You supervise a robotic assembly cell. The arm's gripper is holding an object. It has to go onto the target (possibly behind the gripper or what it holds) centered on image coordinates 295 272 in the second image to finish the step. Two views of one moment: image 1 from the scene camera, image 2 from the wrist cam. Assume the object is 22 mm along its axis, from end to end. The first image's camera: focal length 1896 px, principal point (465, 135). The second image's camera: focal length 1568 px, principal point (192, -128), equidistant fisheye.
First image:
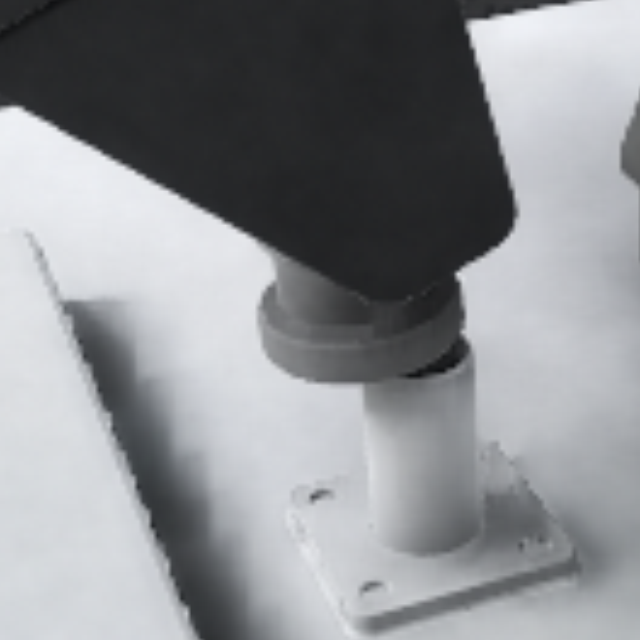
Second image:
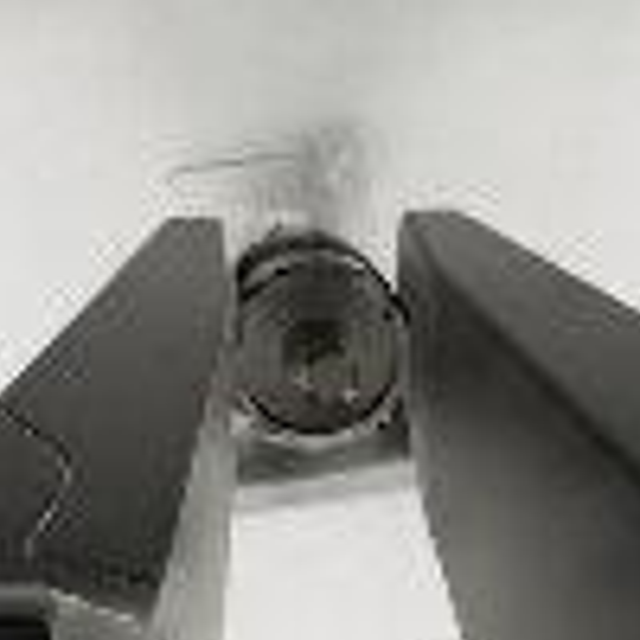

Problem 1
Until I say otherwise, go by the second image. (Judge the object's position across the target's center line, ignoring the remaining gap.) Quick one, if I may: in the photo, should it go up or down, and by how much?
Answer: Up, 4 mm

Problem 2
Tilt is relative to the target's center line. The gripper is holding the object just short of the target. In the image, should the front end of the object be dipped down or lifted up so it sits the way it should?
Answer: down

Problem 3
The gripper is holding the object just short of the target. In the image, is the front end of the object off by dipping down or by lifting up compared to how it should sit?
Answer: up
